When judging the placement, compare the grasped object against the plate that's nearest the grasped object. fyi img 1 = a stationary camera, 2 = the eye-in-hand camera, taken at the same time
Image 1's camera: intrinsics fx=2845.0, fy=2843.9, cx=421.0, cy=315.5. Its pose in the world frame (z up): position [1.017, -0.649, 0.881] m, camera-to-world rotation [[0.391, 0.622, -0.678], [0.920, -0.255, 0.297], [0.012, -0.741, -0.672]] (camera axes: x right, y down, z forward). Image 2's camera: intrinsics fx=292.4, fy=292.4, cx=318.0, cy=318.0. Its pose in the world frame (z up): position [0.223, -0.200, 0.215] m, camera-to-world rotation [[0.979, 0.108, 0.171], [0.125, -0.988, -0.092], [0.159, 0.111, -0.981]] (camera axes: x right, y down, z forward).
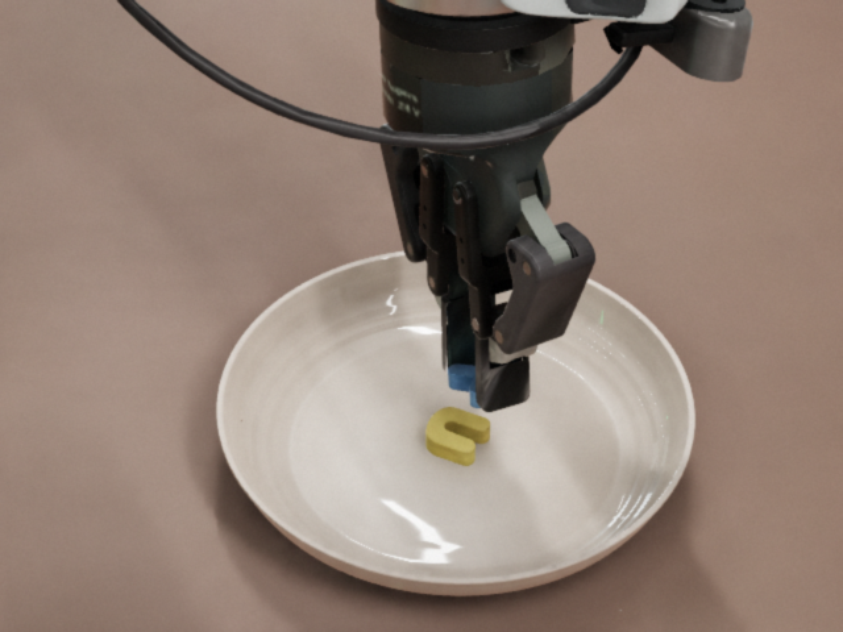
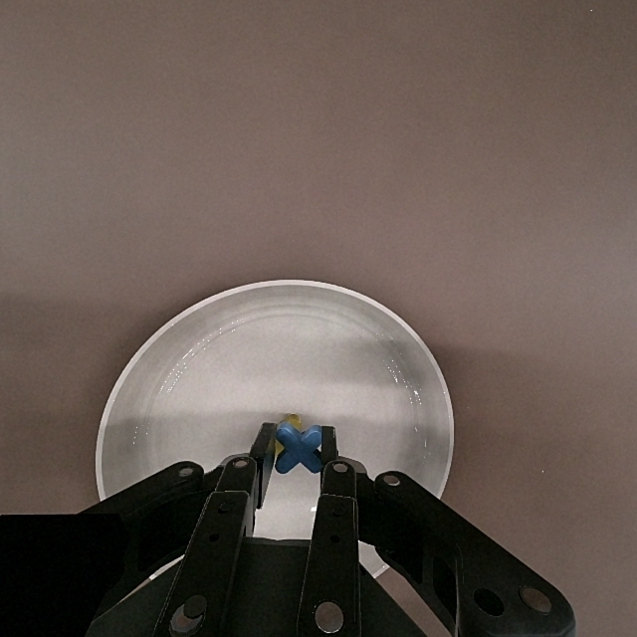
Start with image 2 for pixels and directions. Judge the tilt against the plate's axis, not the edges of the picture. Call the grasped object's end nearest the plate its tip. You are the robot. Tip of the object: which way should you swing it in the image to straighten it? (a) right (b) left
b
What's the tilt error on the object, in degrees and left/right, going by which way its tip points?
10° right
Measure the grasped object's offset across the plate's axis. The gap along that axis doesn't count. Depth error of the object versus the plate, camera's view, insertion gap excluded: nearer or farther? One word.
nearer
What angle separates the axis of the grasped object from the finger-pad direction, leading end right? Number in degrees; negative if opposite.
0
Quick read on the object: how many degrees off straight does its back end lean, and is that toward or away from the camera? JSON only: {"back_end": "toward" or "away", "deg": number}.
{"back_end": "toward", "deg": 3}
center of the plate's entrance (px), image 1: (455, 406)
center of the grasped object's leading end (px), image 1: (485, 388)
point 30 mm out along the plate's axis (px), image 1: (457, 353)
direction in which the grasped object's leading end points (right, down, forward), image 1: [0.05, 0.84, 0.54]
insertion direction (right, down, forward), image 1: [-0.01, 0.74, 0.67]
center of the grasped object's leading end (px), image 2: (300, 443)
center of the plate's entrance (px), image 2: (292, 457)
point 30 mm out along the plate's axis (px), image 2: (297, 494)
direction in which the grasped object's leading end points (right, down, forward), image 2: [0.02, -0.08, 1.00]
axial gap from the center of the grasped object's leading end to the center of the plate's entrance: 8 mm
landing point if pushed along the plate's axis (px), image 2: (299, 436)
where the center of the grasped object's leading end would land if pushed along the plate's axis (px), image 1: (484, 401)
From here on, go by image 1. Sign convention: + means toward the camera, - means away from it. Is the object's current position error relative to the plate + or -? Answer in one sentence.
The error is -.
